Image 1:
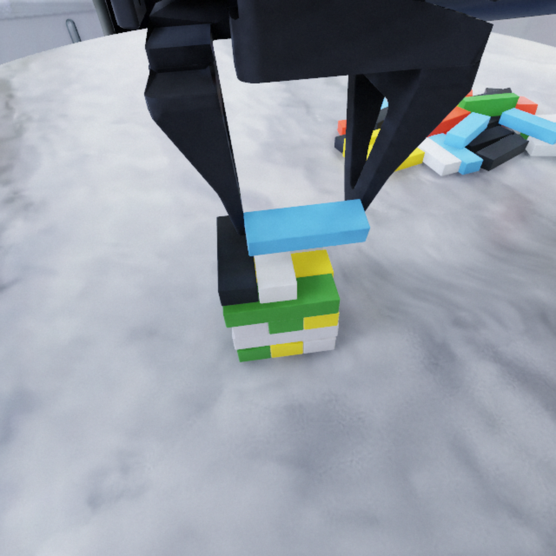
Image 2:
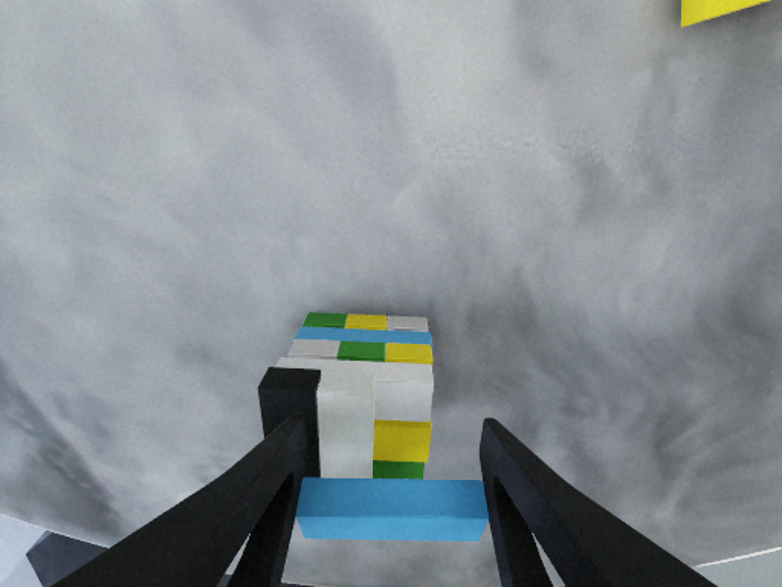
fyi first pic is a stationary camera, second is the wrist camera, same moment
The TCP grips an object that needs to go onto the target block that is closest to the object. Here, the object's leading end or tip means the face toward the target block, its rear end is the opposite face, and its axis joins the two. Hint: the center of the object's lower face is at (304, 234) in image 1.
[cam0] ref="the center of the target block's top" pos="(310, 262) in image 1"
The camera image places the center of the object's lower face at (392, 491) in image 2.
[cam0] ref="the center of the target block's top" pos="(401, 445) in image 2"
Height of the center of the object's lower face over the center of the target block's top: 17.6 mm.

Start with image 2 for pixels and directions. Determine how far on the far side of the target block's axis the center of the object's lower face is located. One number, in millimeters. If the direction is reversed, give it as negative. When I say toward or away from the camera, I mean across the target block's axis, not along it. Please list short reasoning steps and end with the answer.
Image 2: leading end at (392, 491), target block at (401, 445)
Image 1: leading end at (304, 234), target block at (310, 262)
Let g be the gap along the axis, d the offset away from image 2's camera, and s the offset to the right in image 2
s ≈ -2.9 mm
In image 2 it looks 12.6 mm out along the axis: 0.73 g + 0.68 d + 0.01 s = 12.6
In image 1 it looks 12.2 mm out along the axis: 0.72 g - 0.67 d + 0.18 s = 12.2
Solving: g = 17.5 mm, d = -0.2 mm
Answer: -0.2

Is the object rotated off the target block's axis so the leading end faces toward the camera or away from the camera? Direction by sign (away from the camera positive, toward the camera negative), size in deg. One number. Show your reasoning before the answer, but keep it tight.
Leading end at (392, 491)
10 mm back along its center line: (391, 528)
If it were straight, that would be at (391, 524)
The difference has a component of 5.5 px away from the camera
At about 2.36 px/mm, that's 5.5 / 2.36 = 2.3 mm
Its rear end leans asin(2.3 / 10) = 13° that way, so its leading end points toward the camera
Answer: -13
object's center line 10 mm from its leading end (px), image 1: (306, 220)
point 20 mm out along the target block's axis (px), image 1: (311, 229)
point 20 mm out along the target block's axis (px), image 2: (401, 499)
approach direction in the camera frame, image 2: [0.02, -0.41, 0.91]
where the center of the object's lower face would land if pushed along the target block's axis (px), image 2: (392, 444)
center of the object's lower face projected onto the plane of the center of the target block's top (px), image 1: (304, 263)

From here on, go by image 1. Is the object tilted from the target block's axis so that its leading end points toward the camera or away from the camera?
away

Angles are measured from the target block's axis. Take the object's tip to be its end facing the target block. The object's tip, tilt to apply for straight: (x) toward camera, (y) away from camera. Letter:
x

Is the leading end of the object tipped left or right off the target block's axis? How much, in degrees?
left, 4°

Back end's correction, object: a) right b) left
b
